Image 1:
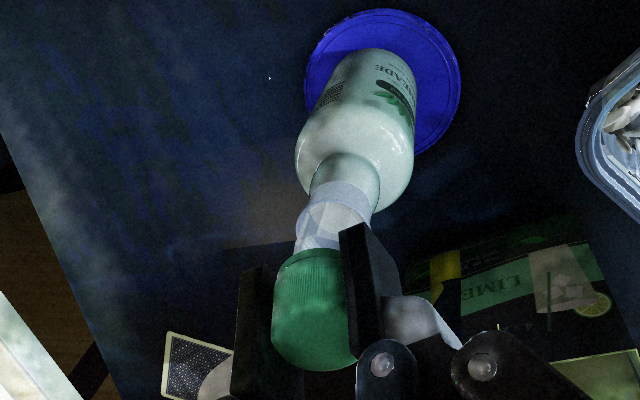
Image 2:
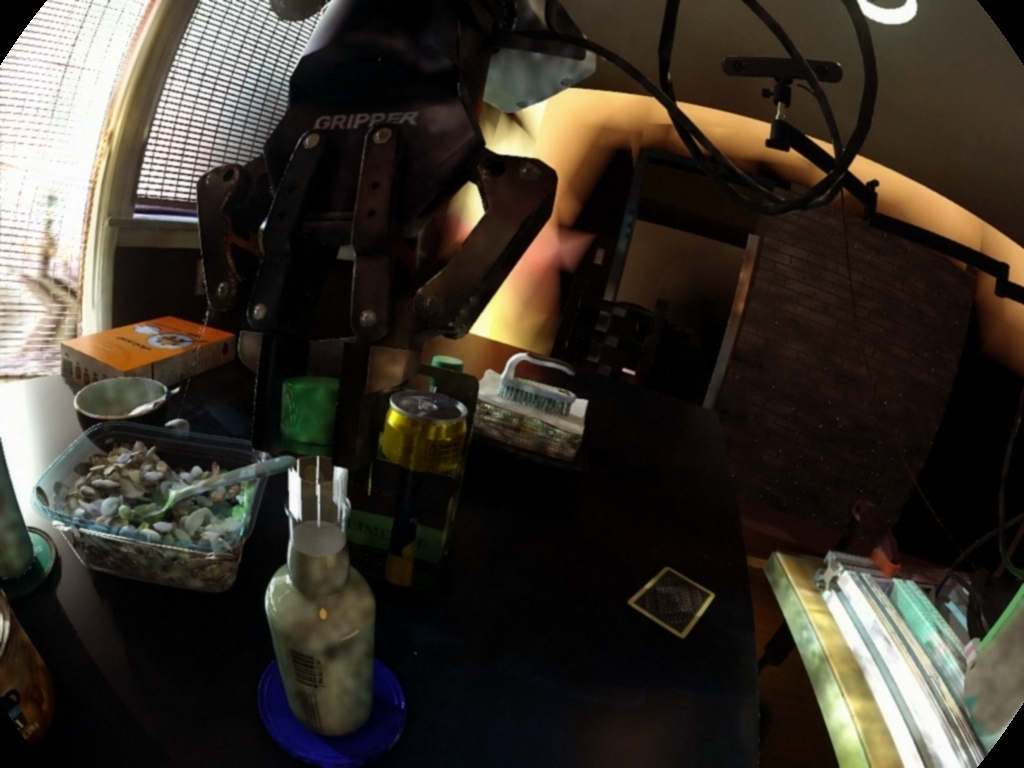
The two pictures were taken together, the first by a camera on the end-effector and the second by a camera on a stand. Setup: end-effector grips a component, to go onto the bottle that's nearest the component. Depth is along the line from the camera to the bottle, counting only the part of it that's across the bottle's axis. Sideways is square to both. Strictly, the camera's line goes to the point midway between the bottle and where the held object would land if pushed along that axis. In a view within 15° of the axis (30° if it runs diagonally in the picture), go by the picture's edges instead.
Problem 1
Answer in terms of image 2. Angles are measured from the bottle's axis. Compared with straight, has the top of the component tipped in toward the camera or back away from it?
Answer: It has tipped 10 degrees back away from the camera.

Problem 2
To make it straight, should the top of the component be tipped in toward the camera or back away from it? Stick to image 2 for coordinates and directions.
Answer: It should be tipped 10 degrees in toward the camera.

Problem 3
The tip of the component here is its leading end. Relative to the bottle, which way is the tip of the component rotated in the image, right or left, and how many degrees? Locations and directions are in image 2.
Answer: Right, 2 degrees
